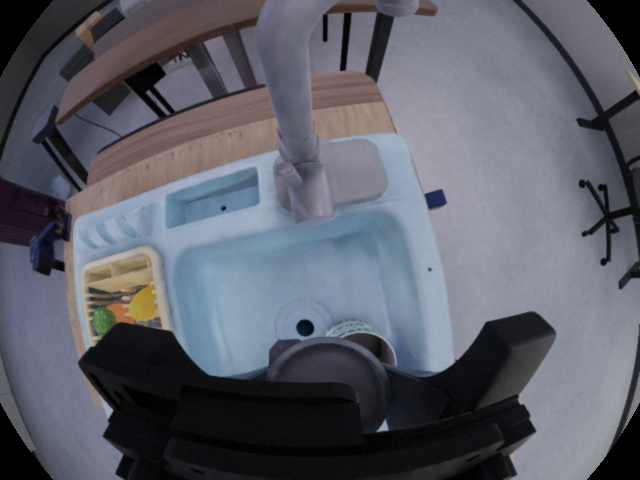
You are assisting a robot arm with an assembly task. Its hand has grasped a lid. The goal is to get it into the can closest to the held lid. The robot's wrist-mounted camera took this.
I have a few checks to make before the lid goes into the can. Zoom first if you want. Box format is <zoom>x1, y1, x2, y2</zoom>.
<zoom>230, 250, 460, 480</zoom>
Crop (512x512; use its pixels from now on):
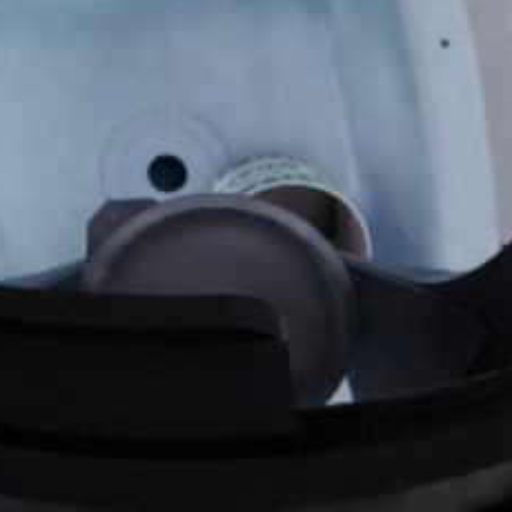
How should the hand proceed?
Tilt the lid's tail end 13° to the far side, pivoting on its leading end. Shift the lid 23.9 mm right and 16.2 mm to the far side. Then guide it straight in.
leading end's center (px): (215, 321)
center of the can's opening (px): (287, 261)
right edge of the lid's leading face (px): (331, 294)
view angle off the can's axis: 24°
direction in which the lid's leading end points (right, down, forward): [0.02, 0.35, 0.94]
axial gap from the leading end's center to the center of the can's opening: 65.4 mm
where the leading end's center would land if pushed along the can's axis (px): (212, 236)
